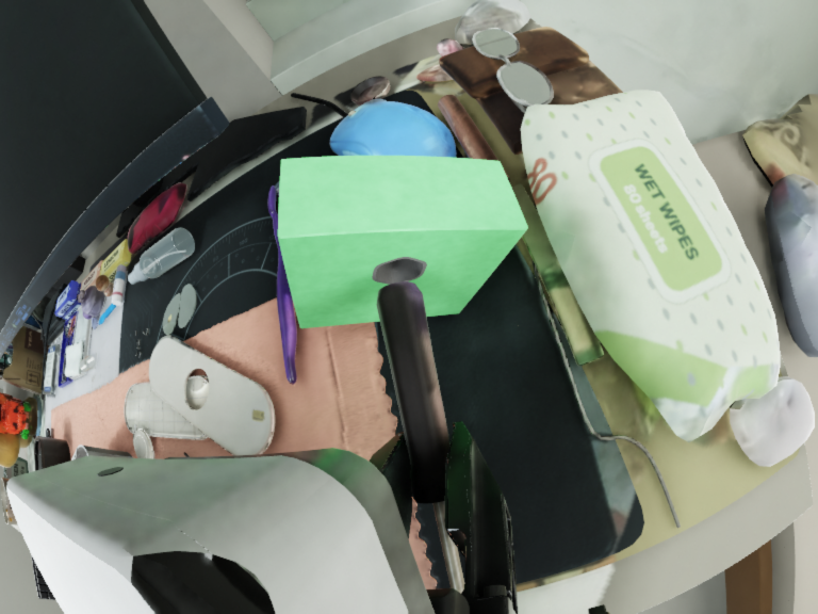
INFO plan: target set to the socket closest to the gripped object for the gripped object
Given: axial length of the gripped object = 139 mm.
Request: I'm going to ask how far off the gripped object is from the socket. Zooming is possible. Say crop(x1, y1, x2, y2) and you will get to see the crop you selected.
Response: crop(270, 190, 570, 490)
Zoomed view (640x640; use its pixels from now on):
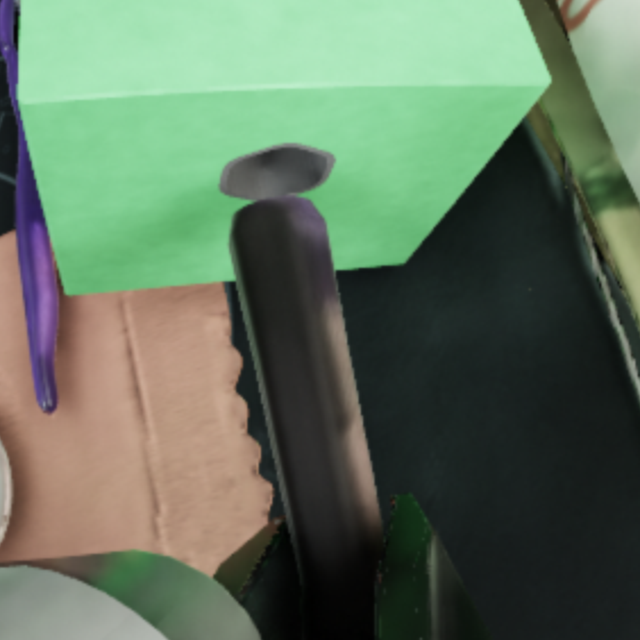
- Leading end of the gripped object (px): (271, 205)
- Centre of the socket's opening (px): (276, 174)
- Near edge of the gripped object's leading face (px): (268, 190)
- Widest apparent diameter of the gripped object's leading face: 83 px
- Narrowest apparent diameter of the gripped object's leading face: 29 px
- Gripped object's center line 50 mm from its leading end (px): (322, 464)
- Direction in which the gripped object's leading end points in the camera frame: [-0.19, -0.94, 0.29]
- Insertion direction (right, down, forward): [-0.17, -0.91, 0.37]
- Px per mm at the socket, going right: 5.1
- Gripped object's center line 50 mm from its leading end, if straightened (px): (318, 464)
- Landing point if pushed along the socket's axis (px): (265, 175)
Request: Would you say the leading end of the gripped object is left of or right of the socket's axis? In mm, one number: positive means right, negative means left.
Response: -2.2
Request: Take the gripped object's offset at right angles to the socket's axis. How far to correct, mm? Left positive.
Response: -2.2 mm
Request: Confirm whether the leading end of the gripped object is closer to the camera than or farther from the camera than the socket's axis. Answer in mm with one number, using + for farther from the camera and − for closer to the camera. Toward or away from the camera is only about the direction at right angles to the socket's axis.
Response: -0.3
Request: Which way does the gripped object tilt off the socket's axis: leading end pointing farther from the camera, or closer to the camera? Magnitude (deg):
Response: Closer, 4°
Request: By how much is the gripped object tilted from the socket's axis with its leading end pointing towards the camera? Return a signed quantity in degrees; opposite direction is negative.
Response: 4
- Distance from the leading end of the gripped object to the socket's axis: 2.2 mm
